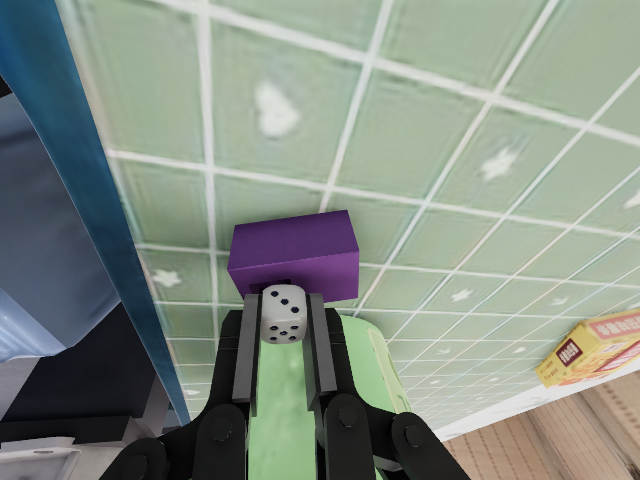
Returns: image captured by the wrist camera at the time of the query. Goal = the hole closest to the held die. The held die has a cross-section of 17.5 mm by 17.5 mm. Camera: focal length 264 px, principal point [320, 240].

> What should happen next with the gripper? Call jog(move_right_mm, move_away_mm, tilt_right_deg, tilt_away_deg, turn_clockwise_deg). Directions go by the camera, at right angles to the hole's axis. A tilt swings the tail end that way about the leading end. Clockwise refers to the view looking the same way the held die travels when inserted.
jog(-4.1, 4.4, 0, 4, -14)
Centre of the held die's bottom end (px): [282, 296]
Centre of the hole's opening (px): [273, 293]
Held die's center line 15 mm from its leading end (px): [283, 327]
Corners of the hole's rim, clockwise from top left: [247, 284], [290, 278], [296, 301], [258, 306]
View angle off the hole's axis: 56°
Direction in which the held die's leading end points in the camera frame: [-0.13, -0.65, 0.75]
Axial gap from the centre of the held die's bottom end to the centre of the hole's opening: 5 mm
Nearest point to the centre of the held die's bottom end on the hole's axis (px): [273, 302]
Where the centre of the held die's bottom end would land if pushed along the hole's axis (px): [282, 287]
